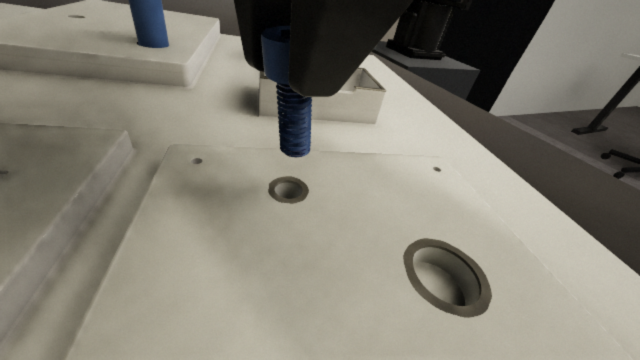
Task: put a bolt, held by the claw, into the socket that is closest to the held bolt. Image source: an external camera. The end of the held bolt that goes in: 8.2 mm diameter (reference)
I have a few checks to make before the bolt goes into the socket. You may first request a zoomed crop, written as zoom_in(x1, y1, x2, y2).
zoom_in(230, 40, 410, 220)
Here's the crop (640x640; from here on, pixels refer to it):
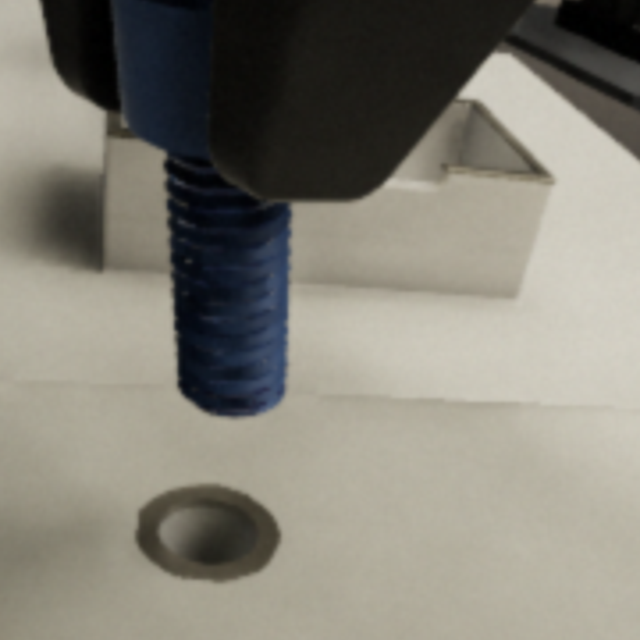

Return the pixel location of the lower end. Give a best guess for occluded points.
(232, 387)

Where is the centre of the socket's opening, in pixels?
(208, 530)

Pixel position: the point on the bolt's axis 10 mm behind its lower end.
(230, 269)

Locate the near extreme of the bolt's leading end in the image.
(229, 421)

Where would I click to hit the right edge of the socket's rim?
(259, 536)

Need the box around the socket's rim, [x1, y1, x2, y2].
[158, 498, 258, 564]

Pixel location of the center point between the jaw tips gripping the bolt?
(237, 154)

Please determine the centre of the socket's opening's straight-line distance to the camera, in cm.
8.3 cm

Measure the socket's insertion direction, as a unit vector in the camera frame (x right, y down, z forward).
[-0.16, 0.78, 0.61]

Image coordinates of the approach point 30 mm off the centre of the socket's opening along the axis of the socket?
(248, 198)

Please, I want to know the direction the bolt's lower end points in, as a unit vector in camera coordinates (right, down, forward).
[-0.05, 0.73, 0.68]

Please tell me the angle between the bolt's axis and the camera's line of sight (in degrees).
54

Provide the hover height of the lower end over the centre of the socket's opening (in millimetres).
16

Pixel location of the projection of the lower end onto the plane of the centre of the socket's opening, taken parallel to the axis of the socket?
(213, 542)

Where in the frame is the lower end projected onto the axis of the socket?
(227, 375)

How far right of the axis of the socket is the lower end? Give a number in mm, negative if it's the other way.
1

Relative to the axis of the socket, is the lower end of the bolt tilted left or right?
Right

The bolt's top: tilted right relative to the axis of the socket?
No

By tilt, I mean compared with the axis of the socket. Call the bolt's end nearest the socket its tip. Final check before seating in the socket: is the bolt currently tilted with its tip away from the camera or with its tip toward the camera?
It is tilted with its tip 5° away from the camera.

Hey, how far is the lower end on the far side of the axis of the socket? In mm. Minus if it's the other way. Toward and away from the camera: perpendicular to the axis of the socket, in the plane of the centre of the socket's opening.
-2

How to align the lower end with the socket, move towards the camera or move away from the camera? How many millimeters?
2 mm away
